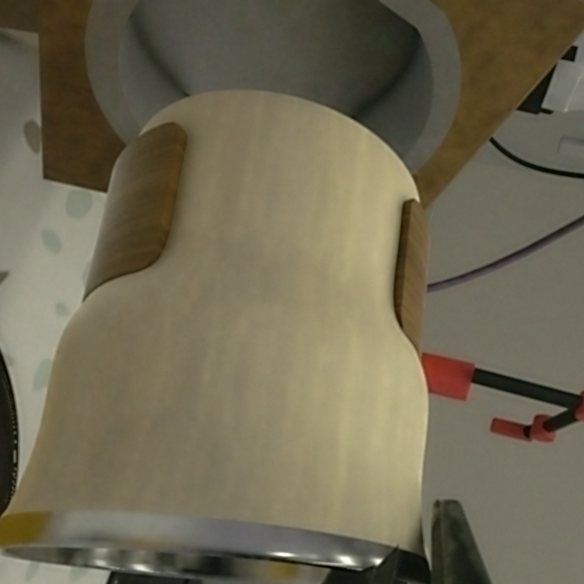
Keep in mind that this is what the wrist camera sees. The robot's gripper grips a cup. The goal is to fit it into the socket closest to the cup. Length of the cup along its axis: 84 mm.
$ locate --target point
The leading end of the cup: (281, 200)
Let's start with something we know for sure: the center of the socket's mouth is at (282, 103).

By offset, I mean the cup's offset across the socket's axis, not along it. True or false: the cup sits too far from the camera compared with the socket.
True
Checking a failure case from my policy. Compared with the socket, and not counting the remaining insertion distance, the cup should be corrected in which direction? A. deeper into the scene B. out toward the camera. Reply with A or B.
B
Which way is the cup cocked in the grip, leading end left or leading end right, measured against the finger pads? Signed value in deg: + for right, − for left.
3
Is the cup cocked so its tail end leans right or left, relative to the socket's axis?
left
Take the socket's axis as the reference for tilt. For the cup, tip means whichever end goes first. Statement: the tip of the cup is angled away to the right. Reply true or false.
true
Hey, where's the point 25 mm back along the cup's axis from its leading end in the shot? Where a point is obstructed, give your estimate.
(267, 297)
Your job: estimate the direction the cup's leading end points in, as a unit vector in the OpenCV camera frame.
[0.07, -0.95, 0.31]
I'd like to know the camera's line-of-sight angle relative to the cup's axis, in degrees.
53
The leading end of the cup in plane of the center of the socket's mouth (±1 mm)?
no
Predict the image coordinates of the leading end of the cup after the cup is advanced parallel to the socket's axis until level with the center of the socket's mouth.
(279, 119)
